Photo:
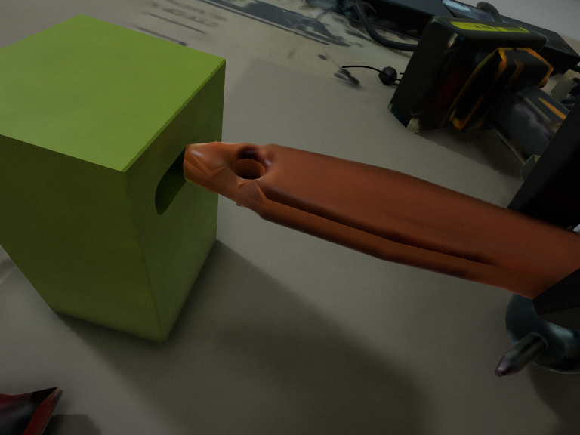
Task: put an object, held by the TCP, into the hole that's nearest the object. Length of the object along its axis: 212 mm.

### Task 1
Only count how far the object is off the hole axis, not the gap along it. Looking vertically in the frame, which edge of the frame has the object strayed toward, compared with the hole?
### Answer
The top edge
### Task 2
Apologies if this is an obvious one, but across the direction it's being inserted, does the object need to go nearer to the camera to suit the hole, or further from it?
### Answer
further
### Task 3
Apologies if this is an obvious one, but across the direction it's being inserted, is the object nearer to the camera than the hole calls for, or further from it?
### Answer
nearer
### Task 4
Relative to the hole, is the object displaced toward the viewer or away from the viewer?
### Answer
Toward the viewer
